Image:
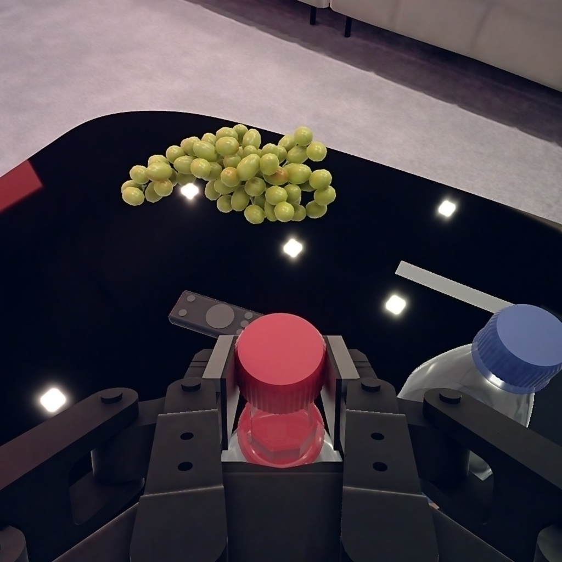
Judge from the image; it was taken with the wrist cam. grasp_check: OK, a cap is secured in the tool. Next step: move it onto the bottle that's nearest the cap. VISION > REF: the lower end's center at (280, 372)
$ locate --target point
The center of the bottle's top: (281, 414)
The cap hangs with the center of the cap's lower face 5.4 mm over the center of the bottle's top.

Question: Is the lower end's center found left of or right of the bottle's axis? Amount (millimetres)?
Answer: left, 0.3 mm

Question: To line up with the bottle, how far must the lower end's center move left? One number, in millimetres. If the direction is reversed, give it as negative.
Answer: -0.3

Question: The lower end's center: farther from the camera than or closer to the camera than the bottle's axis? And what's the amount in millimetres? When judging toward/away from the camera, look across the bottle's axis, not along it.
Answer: farther, 12.5 mm

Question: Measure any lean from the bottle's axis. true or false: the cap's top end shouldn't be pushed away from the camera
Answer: true

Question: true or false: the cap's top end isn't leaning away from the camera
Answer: false
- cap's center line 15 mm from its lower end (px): (280, 348)
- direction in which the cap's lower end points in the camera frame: [0.00, 0.67, 0.74]
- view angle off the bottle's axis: 19.6°
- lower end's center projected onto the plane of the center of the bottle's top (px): (280, 379)
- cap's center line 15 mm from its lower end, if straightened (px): (280, 352)
